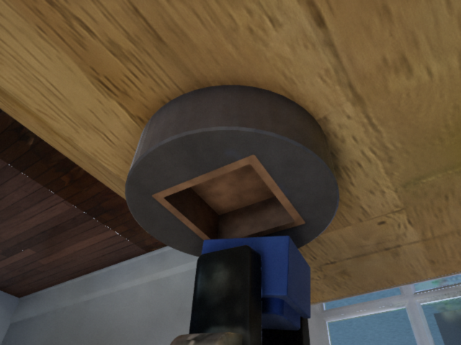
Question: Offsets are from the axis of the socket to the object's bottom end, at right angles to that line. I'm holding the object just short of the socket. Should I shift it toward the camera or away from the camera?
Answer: I should shift it toward the camera.
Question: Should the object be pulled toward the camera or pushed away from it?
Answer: pulled
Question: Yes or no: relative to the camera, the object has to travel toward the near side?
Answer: Yes
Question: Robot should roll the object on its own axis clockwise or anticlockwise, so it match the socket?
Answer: anticlockwise
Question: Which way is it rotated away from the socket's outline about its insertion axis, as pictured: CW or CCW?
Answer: CW
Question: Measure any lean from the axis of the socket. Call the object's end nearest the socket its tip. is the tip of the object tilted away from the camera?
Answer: no
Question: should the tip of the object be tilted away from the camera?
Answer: yes
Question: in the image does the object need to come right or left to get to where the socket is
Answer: left
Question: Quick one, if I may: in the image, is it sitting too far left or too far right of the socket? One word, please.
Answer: right
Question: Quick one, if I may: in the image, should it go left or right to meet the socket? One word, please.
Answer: left
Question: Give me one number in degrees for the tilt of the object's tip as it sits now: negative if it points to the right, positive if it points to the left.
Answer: -5°
